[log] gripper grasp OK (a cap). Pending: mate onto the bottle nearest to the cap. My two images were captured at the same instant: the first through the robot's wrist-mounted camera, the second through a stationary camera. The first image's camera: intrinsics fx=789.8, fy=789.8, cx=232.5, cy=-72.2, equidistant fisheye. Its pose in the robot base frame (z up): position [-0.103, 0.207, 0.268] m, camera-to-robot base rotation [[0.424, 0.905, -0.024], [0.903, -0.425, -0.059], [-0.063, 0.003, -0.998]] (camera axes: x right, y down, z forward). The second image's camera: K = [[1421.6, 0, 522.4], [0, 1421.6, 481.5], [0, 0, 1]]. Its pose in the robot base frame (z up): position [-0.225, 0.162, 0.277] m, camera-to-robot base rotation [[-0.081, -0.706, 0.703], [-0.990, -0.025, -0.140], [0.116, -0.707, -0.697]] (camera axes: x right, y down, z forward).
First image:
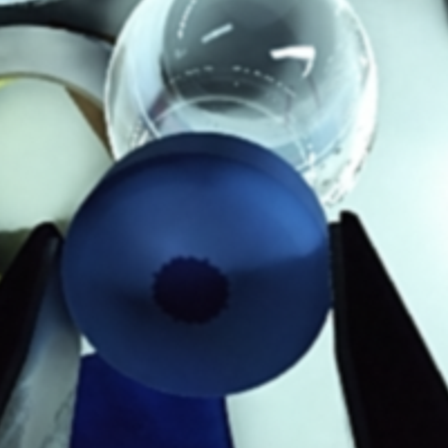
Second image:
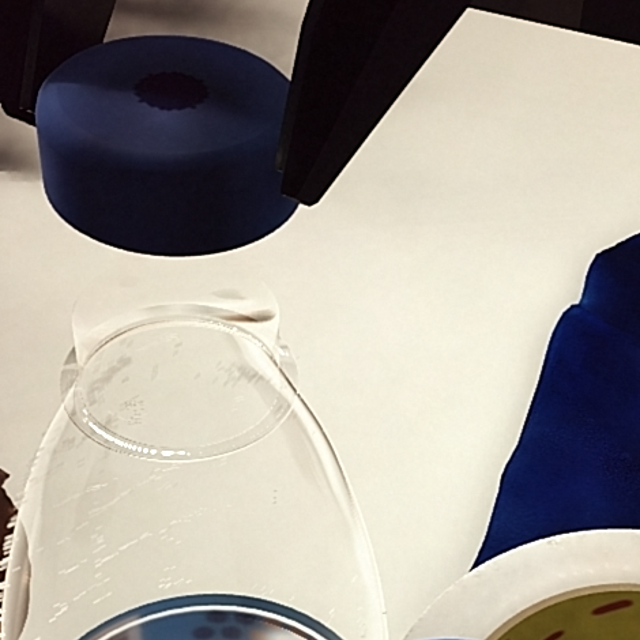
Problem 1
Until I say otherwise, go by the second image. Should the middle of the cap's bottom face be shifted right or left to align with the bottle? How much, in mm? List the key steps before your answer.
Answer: Leading end at [176, 183], bottle at [181, 374]
Gap along the axis ≈ 30.2 mm
Pushed straight on, it lands at [187, 367]
Its miss has a component of 7.2 px right
Scale that way ≈ 7.35 px/mm
Offset = 7.2 / 7.35 = 1.0 mm
So: left, 1.0 mm
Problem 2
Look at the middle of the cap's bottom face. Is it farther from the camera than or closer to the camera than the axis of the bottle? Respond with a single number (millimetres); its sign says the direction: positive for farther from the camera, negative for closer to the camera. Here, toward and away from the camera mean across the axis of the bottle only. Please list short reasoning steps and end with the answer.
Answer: The second image: leading end at [176, 183], bottle at [181, 374]
The first image: leading end at [205, 248], bottle at [223, 165]
Let g be the gap along the axis, d the offset away from the second image's camera, and s the offset to the right in the second image
s ≈ 1.0 mm
In the second image it looks 23.9 mm out along the axis: 0.76 g + 0.65 d = 23.9
In the first image it looks 0.4 mm across the axis (right is positive): 0.72 d - 0.7 s = 0.4
Solving: g = 30.1 mm, d = 1.5 mm
So: 1.5
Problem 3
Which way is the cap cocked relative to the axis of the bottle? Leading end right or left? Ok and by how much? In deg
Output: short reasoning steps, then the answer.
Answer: Leading end at [176, 183]
10 mm back along its center line: [173, 112]
If it were straight, that would be at [171, 112]
The difference has a component of 1.3 px right
At about 8.54 px/mm, that's 1.3 / 8.54 = 0.2 mm
Its tail end leans asin(0.2 / 10) = 1° that way, so its leading end points left
So: left, 1 degree
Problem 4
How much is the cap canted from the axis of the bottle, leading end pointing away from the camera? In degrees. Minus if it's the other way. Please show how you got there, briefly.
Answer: If it were straight, the cap would be seen about 57° from end-on
It's seen about 56° from end-on
Its tail end leans 57 - 56 = 1° closer to the camera, so its leading end points farther from the camera
So: 1
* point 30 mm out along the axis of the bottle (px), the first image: [205, 234]
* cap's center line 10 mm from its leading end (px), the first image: [195, 281]
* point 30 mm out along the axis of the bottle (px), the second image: [168, 191]
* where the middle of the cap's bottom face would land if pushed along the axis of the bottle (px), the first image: [223, 175]
